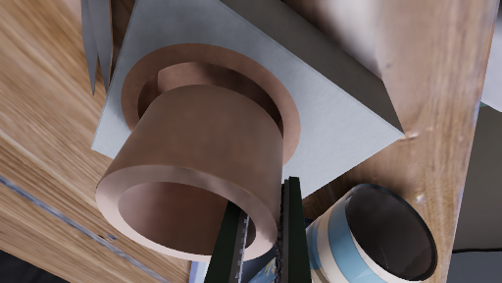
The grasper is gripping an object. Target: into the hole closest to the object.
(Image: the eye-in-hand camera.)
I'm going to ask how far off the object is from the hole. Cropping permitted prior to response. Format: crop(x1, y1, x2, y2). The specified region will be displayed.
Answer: crop(80, 0, 340, 260)
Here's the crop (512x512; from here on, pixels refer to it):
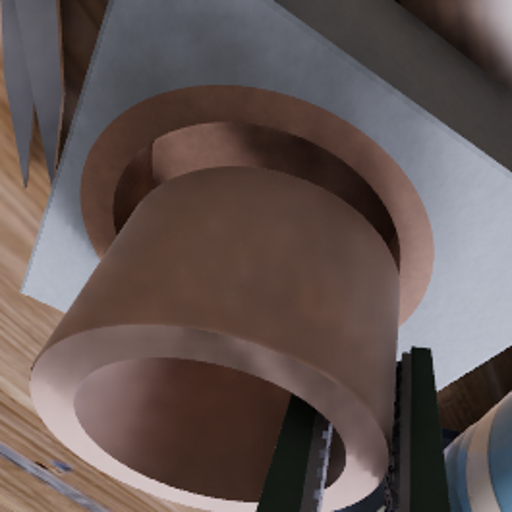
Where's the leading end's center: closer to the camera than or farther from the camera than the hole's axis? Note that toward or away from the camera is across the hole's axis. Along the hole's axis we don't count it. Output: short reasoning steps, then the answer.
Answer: Leading end at (262, 283), hole at (256, 254)
Gap along the axis ≈ 4.2 mm
Pushed straight in, it lands at (265, 273)
Its miss has a component of 15.5 px farther from the camera
Scale that way ≈ 2.43 px/mm
Offset = 15.5 / 2.43 = 6.4 mm
Final answer: farther
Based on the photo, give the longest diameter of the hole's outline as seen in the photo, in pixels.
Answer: 296
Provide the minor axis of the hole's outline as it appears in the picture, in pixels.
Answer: 211
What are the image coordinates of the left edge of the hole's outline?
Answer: (112, 206)
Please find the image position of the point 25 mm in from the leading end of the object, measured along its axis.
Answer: (240, 352)
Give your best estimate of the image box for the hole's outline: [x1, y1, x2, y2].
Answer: [112, 122, 400, 345]
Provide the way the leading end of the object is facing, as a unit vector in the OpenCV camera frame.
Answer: [0.13, -0.69, 0.71]
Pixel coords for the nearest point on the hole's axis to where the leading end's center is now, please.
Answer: (252, 264)
